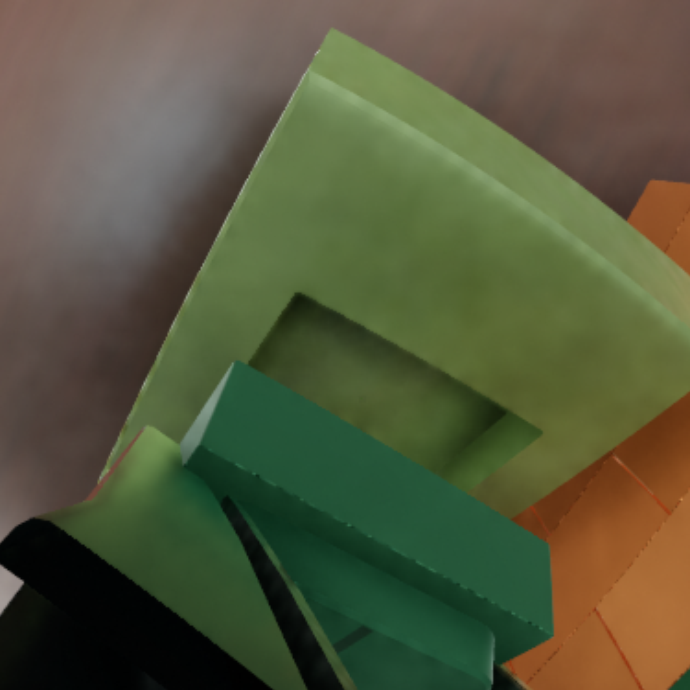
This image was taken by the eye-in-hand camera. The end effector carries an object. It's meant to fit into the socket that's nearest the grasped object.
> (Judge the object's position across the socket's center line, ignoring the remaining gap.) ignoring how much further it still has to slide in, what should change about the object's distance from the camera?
make it farther
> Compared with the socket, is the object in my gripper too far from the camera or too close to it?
It's too close to the camera.
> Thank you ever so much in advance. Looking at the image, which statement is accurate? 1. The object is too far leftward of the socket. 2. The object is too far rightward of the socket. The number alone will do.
1
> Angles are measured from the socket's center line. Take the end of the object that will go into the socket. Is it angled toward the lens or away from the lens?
Away from the lens
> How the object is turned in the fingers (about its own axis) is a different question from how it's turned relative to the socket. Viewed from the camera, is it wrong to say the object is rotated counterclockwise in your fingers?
No
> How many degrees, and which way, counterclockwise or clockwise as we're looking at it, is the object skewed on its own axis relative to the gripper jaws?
9 degrees counterclockwise
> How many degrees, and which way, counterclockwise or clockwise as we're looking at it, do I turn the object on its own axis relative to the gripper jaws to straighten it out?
9 degrees clockwise
